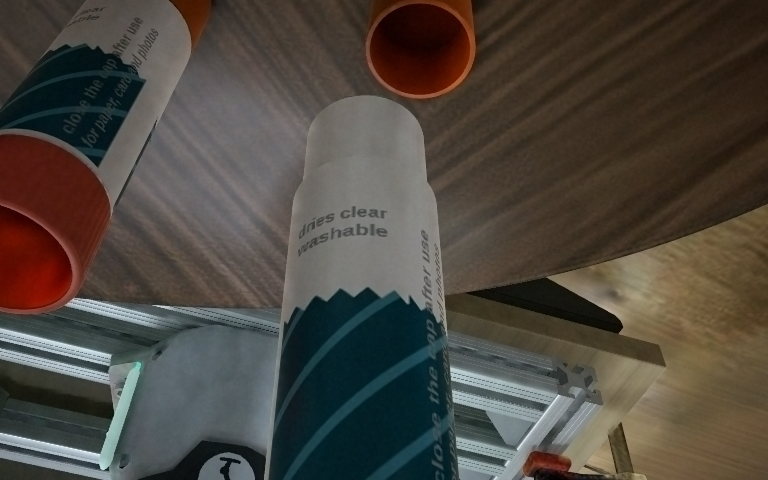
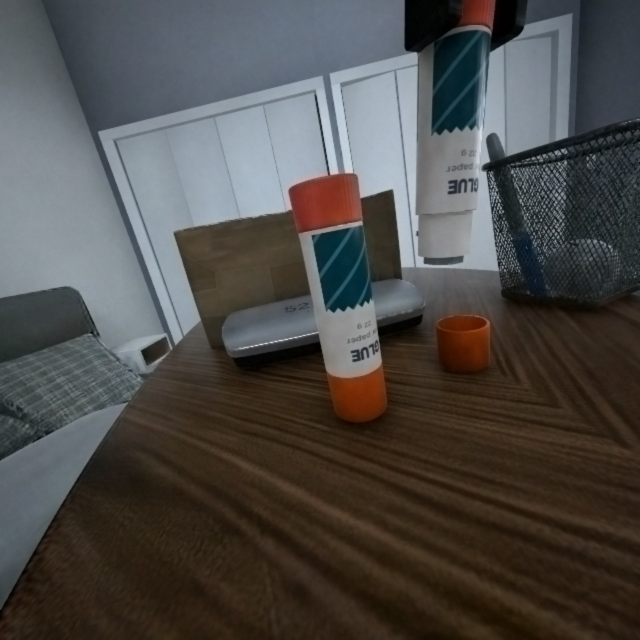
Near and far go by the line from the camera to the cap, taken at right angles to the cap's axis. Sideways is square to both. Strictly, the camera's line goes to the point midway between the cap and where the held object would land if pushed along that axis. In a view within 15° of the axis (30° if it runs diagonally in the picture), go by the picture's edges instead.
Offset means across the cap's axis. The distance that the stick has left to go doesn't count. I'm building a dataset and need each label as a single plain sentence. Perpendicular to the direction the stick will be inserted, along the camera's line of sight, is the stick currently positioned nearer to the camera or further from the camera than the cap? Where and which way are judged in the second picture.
It is positioned nearer to the camera.
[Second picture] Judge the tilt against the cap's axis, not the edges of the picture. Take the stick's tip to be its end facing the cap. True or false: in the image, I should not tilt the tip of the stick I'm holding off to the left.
True
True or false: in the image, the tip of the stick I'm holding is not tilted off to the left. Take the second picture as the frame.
False
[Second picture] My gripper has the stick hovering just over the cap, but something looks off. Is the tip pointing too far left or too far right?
Too far left.
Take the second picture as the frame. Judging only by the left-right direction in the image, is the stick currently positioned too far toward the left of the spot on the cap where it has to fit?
Yes
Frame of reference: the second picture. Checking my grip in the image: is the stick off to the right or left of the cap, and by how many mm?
Left, 7 mm
